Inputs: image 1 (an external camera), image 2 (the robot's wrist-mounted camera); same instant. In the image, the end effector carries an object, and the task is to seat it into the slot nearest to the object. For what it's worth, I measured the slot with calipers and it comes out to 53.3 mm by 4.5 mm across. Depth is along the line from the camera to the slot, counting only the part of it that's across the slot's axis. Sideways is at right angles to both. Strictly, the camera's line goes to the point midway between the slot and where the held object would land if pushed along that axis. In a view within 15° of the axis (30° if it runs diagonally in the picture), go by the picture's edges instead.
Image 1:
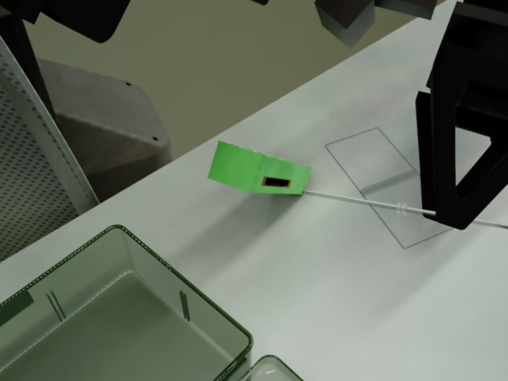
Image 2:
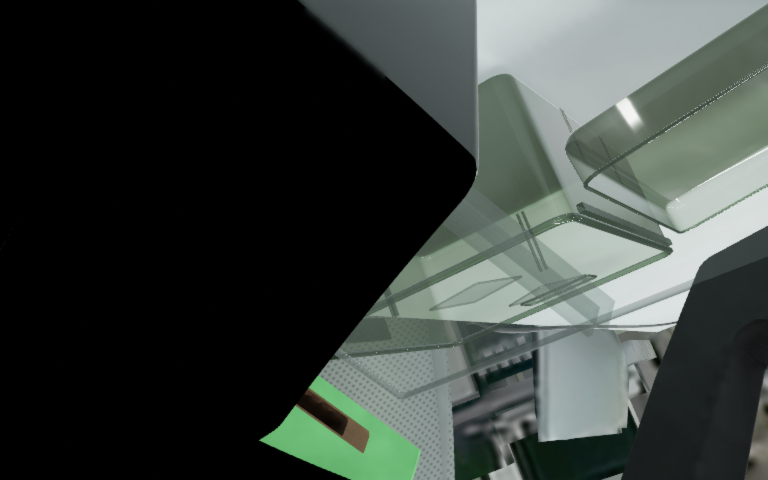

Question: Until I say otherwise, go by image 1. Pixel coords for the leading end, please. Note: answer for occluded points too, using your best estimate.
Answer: (308,192)

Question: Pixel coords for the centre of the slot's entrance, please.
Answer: (277,182)

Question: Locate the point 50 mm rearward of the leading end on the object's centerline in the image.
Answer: (394,207)

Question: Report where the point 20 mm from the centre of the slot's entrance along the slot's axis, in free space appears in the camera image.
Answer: (309,192)

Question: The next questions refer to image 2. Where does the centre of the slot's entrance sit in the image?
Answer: (248,358)

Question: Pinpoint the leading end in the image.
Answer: (299,326)

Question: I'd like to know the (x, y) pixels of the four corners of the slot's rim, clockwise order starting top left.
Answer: (146,273), (348,418), (341,435), (135,289)

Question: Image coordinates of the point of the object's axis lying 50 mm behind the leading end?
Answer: (455,228)

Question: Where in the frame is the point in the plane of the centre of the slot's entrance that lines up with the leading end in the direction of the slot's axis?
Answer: (248,359)

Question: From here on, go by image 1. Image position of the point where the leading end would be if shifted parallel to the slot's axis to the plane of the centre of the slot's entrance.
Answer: (277,182)

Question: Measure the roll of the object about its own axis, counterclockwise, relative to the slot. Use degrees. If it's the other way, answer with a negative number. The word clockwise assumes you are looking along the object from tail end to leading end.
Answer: 0

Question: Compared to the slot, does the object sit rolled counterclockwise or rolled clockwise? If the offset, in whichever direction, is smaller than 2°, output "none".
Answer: none

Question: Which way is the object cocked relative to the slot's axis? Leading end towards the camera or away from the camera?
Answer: Towards

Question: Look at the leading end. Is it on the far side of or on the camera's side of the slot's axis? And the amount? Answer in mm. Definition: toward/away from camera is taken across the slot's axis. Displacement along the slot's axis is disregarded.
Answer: Camera's side, 0.2 mm

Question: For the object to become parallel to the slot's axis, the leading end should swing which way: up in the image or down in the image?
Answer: Up

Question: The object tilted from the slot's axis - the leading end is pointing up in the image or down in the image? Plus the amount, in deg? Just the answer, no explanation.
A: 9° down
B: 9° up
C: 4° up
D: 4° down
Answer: A

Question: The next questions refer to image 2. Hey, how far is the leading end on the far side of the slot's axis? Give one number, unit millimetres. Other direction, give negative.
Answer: -0.2
